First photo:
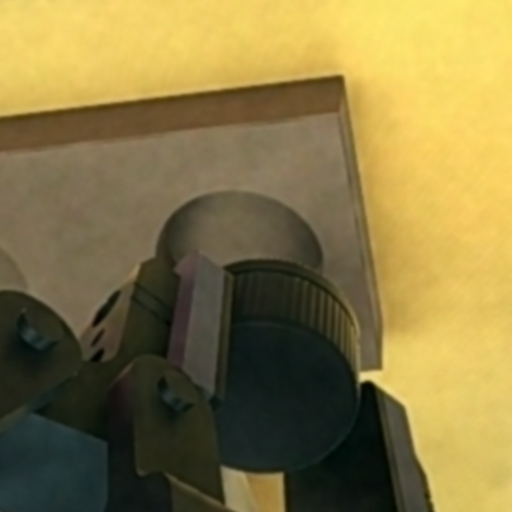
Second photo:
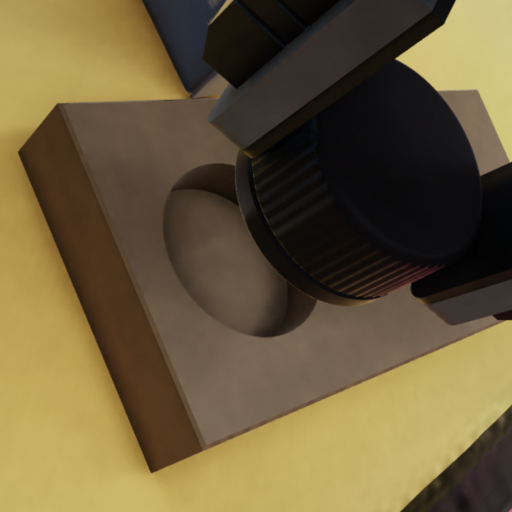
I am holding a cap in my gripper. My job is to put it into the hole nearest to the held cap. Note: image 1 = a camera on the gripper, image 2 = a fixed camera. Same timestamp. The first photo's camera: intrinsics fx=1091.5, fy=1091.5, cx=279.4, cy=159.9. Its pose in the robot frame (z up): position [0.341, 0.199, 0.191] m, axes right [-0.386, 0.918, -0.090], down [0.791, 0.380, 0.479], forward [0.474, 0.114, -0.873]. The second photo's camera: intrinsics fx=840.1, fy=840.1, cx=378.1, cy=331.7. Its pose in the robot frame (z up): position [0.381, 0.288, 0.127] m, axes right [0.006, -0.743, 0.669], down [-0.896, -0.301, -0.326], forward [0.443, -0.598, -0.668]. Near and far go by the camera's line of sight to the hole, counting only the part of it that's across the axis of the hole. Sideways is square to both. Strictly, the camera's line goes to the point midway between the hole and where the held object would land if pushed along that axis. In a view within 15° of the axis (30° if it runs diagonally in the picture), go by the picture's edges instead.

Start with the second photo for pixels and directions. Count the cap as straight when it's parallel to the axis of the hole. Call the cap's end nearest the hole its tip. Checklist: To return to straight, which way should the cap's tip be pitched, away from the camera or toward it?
The tip should be pitched 3.2° toward the camera.
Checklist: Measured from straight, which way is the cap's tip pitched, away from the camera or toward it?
The tip is pitched 3.2° away from the camera.
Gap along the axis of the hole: 28.7 mm
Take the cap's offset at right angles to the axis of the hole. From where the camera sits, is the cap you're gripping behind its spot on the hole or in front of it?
In front
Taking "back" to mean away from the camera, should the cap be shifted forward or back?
back
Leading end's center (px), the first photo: [267, 335]
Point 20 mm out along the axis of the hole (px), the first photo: [225, 327]
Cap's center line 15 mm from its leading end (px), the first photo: [261, 393]
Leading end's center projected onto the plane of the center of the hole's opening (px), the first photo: [282, 240]
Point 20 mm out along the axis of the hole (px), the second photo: [319, 198]
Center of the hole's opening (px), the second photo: [247, 248]
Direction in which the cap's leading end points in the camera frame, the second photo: [-0.65, 0.28, 0.70]
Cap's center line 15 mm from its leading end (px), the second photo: [396, 161]
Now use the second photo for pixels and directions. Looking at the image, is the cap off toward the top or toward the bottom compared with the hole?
It's off toward the bottom of the image.
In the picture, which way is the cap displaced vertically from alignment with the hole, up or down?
Down
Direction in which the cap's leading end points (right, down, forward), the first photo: [0.05, -0.44, 0.90]
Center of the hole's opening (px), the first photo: [239, 263]
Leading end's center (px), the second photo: [325, 205]
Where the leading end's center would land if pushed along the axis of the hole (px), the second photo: [215, 280]
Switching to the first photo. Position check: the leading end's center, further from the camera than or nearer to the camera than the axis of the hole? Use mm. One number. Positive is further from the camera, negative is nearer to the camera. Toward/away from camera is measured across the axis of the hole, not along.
-7.0
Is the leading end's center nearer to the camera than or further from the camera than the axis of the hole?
Nearer
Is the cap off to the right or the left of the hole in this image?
The right
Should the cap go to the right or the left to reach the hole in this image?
The left
